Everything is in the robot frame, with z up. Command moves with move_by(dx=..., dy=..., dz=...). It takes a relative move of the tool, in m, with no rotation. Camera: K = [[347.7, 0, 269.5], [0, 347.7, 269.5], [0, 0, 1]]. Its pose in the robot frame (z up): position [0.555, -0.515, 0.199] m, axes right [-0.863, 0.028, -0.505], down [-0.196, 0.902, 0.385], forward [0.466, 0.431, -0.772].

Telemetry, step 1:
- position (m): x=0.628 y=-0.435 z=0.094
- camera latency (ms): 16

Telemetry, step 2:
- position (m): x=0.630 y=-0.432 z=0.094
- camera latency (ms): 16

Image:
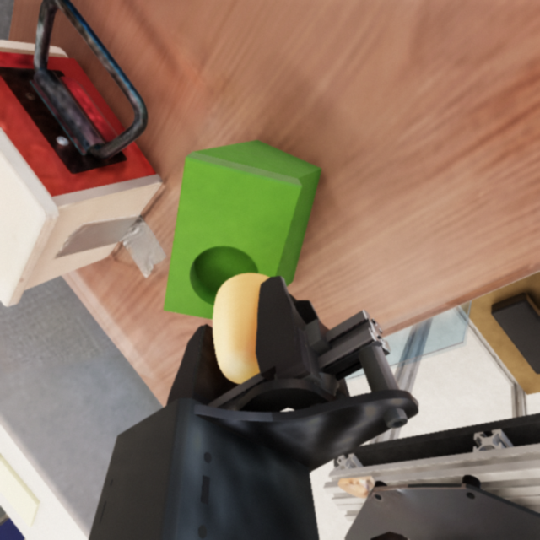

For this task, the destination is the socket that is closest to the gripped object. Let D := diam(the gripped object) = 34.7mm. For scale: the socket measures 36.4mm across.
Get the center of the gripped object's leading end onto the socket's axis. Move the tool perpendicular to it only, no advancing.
move_by(dx=0.013, dy=-0.001, dz=0.008)

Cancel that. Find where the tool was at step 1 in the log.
x=0.628 y=-0.435 z=0.094
